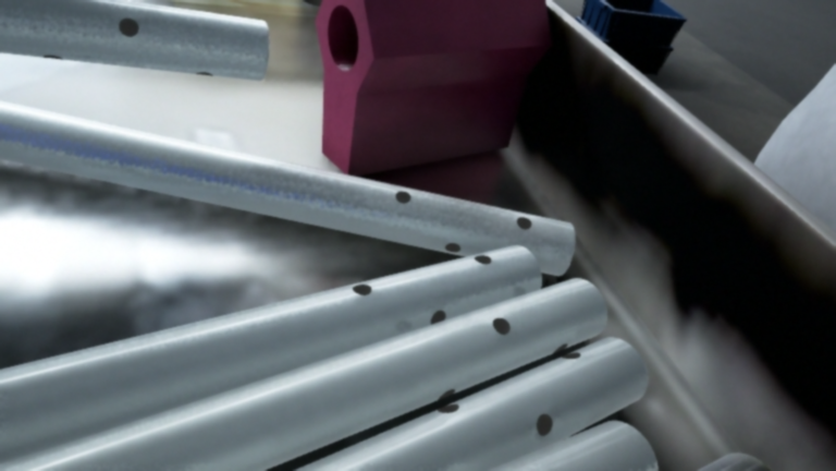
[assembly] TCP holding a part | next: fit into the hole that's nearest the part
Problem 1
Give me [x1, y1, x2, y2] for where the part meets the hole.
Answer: [0, 0, 470, 470]
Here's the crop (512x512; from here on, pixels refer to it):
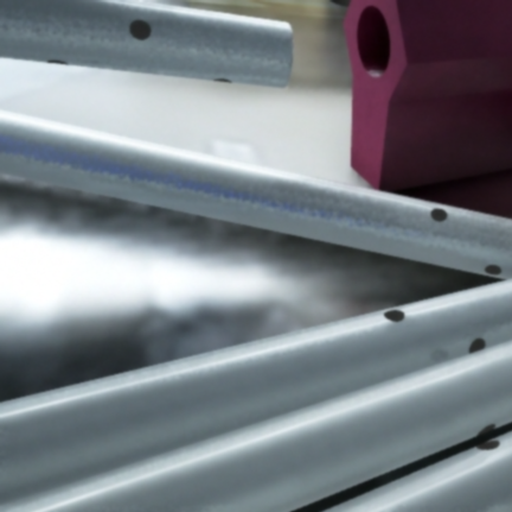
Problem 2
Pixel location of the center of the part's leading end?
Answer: (288, 56)
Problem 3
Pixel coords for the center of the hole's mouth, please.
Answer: (373, 42)
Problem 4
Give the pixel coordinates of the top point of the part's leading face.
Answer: (290, 22)
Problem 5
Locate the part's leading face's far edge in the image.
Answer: (282, 57)
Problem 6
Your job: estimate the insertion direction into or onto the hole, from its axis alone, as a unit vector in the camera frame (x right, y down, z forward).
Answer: [0.82, -0.21, 0.53]
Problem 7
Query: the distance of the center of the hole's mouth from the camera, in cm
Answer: 13.9 cm
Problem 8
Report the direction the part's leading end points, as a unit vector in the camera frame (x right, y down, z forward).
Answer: [0.92, 0.01, 0.40]
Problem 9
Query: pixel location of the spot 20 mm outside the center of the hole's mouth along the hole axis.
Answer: (272, 47)
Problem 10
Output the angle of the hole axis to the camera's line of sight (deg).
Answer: 62°
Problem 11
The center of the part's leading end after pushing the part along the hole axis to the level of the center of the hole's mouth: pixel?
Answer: (378, 50)
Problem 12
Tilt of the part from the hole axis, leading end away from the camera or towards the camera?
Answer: towards
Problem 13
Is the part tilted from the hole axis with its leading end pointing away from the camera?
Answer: no
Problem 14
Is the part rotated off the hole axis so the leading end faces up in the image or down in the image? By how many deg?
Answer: down, 11°
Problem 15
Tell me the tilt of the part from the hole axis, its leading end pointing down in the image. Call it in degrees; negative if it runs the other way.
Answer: 11
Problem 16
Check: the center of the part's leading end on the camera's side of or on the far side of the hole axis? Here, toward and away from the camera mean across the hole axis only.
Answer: camera's side
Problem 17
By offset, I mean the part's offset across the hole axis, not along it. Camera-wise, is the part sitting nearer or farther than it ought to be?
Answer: nearer
